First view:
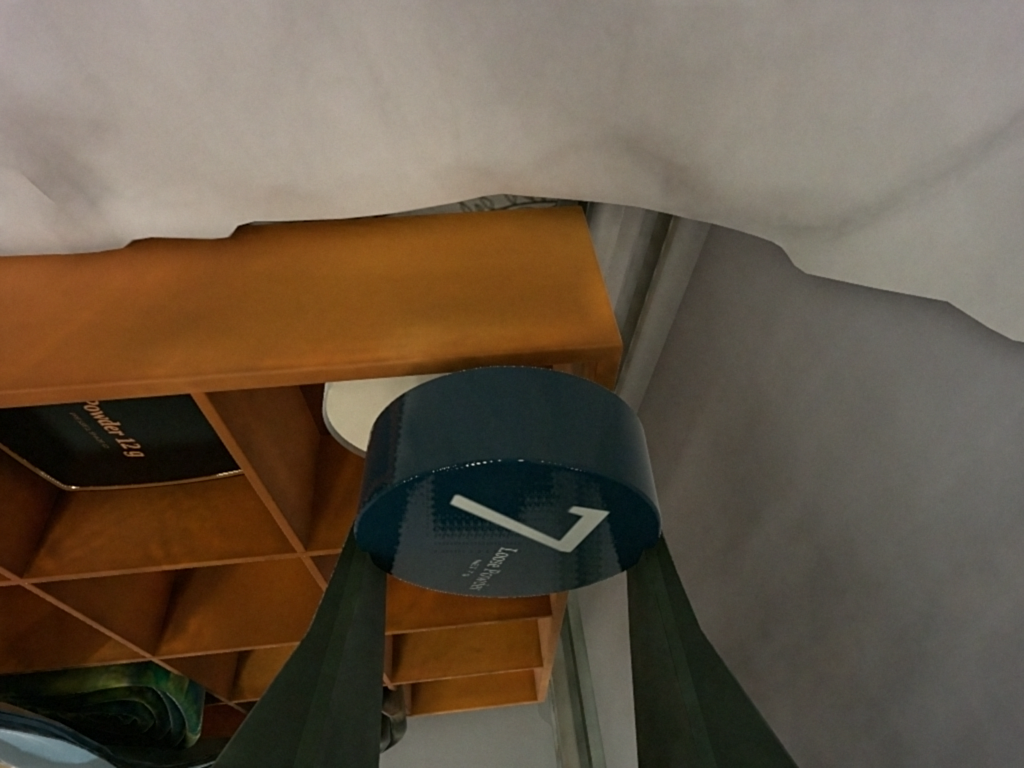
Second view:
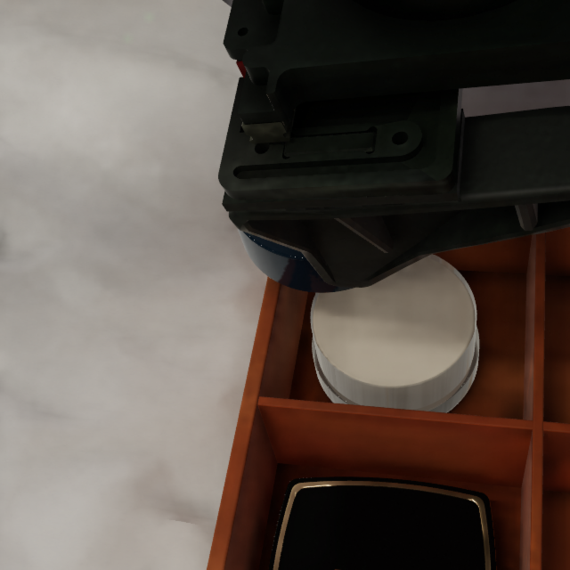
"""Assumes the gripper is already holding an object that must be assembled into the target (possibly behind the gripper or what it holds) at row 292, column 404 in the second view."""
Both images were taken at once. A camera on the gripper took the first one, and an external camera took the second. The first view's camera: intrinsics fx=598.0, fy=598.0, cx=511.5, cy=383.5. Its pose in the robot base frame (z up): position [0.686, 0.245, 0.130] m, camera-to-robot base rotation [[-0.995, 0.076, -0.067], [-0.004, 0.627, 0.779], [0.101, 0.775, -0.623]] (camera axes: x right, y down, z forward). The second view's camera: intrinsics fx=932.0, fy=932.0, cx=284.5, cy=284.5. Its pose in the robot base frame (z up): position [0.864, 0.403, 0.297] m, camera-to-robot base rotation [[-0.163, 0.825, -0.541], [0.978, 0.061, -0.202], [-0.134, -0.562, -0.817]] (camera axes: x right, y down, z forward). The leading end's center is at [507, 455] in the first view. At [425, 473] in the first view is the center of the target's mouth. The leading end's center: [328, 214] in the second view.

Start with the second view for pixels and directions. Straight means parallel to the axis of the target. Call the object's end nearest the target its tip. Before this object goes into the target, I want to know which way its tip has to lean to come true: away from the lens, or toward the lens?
Toward the lens
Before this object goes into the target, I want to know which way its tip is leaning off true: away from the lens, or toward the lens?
Away from the lens
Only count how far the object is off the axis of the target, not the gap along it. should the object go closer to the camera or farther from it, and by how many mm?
closer to the camera, 24.9 mm
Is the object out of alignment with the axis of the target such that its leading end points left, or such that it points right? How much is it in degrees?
right, 2°
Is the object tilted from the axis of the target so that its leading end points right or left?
right
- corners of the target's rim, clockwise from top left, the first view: [200, 389], [598, 359], [568, 527], [306, 552]
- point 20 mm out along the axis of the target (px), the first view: [426, 546]
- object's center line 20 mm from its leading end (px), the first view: [508, 543]
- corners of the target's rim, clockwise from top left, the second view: [299, 188], [538, 198], [533, 420], [257, 396]
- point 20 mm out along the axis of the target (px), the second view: [402, 255]
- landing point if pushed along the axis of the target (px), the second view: [332, 237]
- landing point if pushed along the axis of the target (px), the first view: [501, 408]
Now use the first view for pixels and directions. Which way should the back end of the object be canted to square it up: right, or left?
It should be canted right.
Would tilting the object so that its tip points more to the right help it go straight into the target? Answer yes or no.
no
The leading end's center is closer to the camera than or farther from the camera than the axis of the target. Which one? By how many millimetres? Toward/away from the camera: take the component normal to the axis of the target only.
closer, 26.6 mm
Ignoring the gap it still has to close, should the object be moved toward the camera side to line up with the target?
No
